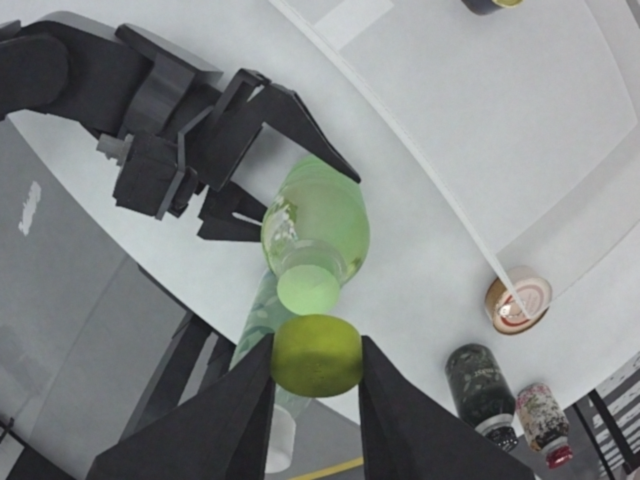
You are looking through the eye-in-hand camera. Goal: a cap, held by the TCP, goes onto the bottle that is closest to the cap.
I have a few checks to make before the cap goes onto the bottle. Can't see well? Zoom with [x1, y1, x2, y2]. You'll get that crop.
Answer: [220, 210, 400, 390]
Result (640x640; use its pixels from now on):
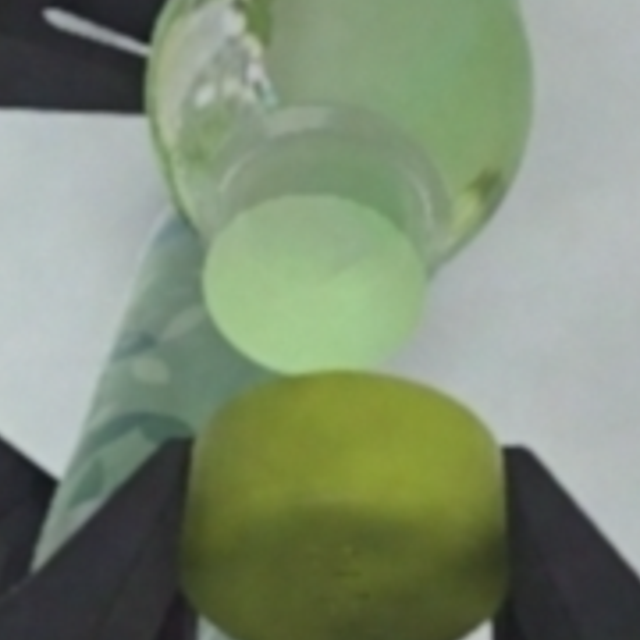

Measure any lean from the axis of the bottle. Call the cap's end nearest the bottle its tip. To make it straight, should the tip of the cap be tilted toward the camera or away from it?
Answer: The tip should be tilted 7° away from the camera.

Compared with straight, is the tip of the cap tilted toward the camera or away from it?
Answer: The tip is tilted 7° toward the camera.

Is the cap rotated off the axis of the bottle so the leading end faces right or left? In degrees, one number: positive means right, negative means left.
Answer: -1

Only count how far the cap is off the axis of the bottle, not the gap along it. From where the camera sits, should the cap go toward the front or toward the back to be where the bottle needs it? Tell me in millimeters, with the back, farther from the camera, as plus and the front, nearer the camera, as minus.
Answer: -3 mm

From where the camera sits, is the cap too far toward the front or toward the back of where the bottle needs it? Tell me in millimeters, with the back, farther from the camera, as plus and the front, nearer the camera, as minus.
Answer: +3 mm

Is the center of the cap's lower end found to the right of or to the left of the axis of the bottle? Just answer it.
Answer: Right

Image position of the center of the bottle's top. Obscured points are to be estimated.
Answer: [314, 291]

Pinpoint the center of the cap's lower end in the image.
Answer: [347, 478]

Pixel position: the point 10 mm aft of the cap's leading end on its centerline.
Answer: [343, 562]

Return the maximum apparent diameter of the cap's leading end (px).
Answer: 313 px

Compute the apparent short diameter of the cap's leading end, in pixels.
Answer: 195 px

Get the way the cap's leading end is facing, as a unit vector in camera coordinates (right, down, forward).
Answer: [0.03, -0.53, 0.85]

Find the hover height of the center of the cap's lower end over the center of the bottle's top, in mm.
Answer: 27 mm

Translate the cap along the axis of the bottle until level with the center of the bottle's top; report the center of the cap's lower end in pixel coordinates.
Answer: [357, 315]

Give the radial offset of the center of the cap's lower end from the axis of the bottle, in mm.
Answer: 6 mm
